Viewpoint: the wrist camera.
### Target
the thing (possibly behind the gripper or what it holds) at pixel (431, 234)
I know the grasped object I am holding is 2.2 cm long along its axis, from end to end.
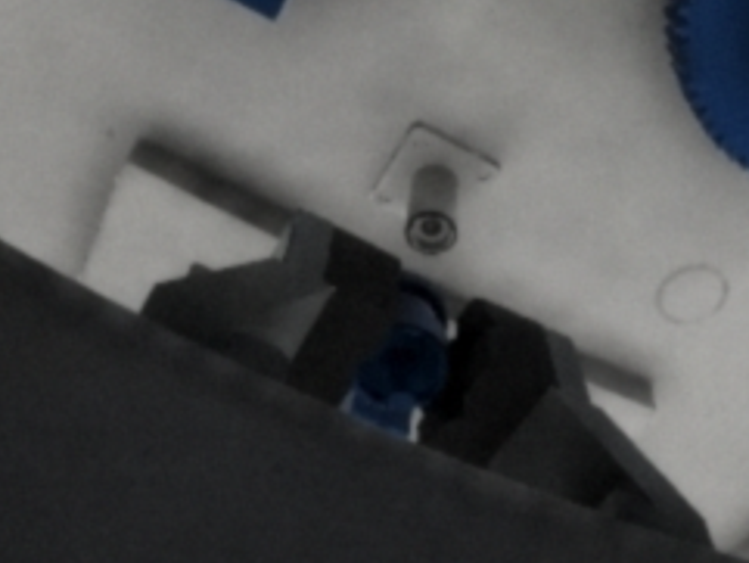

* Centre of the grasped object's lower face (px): (396, 313)
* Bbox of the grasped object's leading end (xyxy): [345, 268, 446, 356]
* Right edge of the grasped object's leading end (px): (446, 316)
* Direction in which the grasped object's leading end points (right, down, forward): [-0.03, -0.27, 0.96]
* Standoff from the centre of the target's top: 17.3 mm
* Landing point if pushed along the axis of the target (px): (404, 245)
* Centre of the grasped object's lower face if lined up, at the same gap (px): (425, 303)
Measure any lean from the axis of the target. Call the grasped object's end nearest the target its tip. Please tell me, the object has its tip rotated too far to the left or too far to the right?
Too far to the left.
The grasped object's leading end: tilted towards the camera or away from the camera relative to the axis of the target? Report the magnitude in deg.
Away, 11.6°
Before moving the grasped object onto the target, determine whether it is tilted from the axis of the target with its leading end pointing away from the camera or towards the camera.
Away
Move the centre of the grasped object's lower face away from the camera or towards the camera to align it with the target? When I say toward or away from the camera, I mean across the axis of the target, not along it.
Towards
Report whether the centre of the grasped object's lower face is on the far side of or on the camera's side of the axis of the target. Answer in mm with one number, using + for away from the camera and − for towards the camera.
2.5
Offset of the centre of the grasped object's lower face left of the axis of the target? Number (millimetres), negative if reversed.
4.1
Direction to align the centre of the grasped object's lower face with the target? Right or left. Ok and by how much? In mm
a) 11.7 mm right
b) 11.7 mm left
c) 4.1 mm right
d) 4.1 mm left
c
